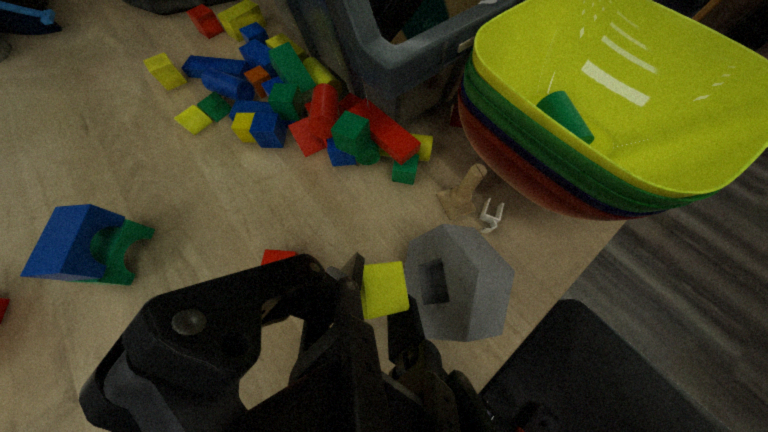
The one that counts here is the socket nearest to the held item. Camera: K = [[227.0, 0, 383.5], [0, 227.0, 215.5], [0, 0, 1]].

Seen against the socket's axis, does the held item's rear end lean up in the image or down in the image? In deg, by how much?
6° down
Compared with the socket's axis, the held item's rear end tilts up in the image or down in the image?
Down
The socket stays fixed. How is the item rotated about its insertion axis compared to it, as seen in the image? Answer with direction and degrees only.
clockwise 4 degrees
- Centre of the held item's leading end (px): (394, 286)
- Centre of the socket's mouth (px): (431, 282)
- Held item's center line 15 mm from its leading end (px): (375, 289)
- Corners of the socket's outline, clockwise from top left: (417, 265), (441, 257), (449, 302), (423, 305)
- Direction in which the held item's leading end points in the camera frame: [0.87, 0.01, 0.49]
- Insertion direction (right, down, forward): [0.88, 0.11, 0.46]
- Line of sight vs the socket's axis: 50°
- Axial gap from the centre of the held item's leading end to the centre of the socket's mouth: 33 mm
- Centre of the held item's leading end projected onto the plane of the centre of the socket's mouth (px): (432, 284)
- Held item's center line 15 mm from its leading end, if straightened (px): (375, 286)
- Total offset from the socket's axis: 2 mm
